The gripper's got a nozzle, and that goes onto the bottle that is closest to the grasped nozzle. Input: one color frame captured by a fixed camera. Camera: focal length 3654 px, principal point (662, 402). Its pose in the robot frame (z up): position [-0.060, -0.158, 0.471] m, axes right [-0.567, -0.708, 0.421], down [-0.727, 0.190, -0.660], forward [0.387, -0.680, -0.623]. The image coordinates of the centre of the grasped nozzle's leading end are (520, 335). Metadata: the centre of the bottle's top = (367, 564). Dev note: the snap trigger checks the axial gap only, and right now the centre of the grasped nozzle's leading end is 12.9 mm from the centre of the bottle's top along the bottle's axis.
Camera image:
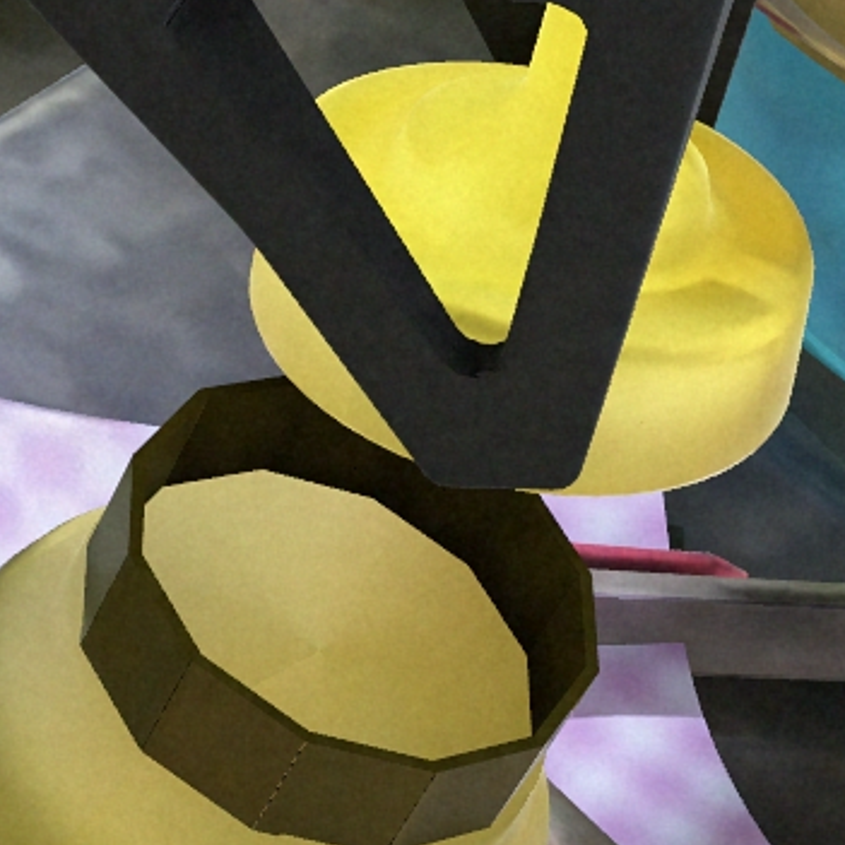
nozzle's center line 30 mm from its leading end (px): (571, 82)
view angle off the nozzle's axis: 56 deg
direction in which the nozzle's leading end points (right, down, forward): [-0.19, 0.81, 0.56]
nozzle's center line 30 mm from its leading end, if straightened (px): (643, 126)
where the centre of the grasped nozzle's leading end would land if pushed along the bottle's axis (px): (470, 418)

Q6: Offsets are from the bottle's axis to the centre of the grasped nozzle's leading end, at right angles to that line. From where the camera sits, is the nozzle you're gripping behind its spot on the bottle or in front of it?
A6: Behind

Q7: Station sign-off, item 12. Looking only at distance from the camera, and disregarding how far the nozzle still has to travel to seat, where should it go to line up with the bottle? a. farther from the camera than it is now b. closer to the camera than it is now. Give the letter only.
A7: b

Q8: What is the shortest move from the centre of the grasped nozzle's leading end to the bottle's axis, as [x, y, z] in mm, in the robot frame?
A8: [-13.4, 23.4, 0.0]

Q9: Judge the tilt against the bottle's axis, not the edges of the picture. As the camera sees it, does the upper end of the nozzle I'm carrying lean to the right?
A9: No

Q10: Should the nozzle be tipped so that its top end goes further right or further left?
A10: right

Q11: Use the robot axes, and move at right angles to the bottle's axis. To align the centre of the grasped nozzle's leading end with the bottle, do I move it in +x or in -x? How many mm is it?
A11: -x, 13.4 mm

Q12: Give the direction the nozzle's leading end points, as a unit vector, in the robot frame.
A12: [-0.26, -0.09, -0.96]

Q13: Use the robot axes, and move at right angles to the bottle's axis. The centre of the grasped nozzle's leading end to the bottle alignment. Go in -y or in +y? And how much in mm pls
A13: +y, 23.4 mm

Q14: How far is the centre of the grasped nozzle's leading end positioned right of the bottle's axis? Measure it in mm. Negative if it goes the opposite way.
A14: 1.5

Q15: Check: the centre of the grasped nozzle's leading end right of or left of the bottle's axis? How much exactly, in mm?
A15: right, 1.5 mm

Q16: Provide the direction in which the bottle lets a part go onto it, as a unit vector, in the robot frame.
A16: [0.00, 0.00, -1.00]

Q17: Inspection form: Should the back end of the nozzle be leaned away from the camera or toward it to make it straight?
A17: The back end should be leaned 4° toward the camera.

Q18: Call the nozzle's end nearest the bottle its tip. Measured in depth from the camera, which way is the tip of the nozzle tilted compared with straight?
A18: Toward the camera
